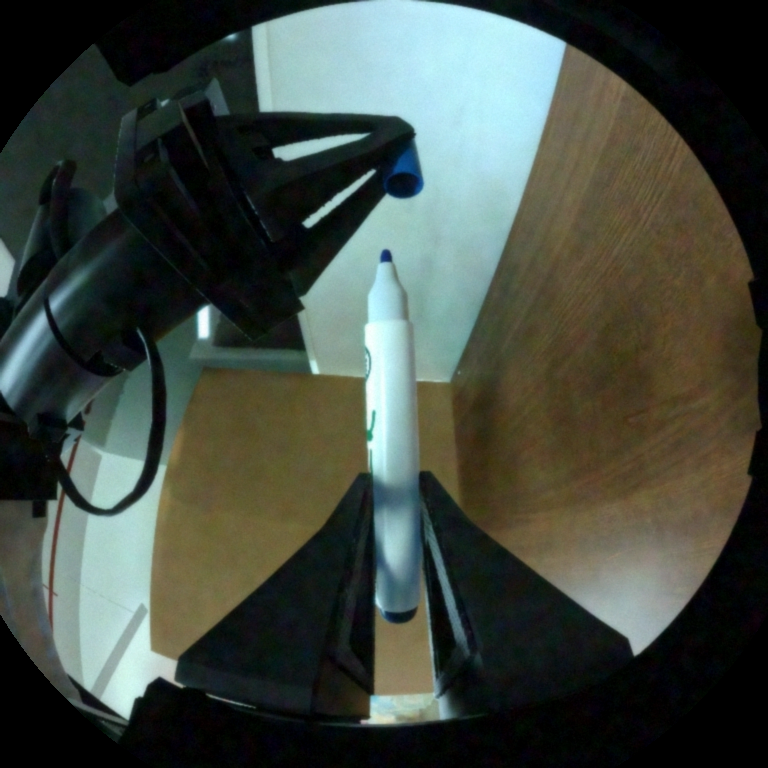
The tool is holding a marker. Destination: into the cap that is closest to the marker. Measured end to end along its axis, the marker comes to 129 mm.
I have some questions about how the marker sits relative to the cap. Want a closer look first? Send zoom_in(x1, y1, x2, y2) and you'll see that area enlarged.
zoom_in(300, 150, 510, 360)
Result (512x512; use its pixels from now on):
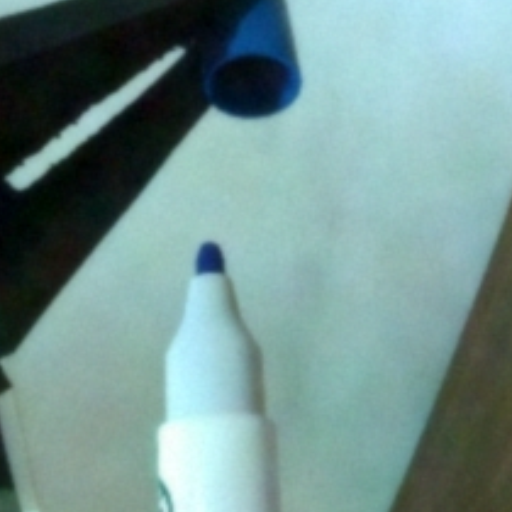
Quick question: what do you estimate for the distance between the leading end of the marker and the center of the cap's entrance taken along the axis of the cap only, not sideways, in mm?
28.3 mm
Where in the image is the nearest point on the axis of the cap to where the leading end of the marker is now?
(266, 221)
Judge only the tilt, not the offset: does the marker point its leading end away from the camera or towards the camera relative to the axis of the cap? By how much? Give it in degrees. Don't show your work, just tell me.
Towards, 7°
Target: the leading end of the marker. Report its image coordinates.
(209, 241)
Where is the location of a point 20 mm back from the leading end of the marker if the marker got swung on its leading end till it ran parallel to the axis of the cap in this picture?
(214, 365)
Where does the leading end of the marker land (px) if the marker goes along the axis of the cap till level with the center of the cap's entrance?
(203, 106)
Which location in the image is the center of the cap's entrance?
(252, 86)
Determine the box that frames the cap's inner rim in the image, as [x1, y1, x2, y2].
[209, 54, 295, 115]
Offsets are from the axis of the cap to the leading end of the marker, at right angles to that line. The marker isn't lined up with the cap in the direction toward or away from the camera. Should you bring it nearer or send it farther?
Nearer
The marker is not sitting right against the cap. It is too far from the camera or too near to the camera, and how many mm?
Too far from the camera, by 4.0 mm.
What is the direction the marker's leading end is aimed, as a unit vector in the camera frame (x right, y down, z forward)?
[-0.03, -1.00, 0.07]
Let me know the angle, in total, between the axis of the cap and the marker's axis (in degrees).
7°
